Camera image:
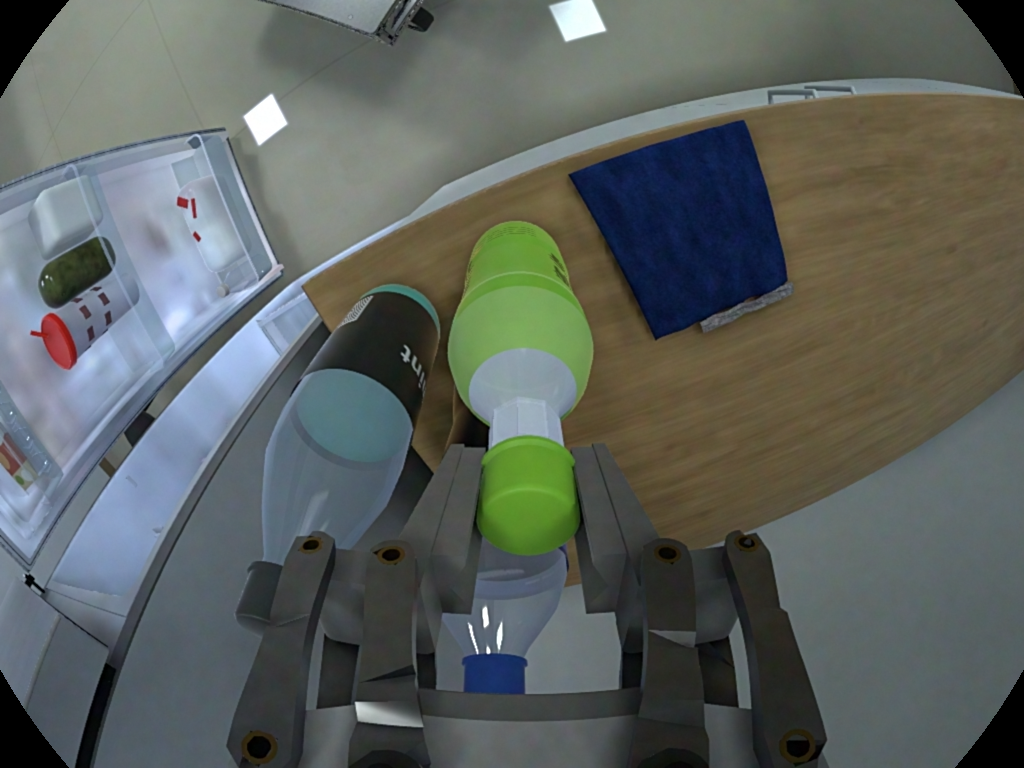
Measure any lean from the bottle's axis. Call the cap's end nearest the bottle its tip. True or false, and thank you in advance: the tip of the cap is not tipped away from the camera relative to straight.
False
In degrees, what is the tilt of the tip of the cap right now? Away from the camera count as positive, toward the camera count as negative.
+10°
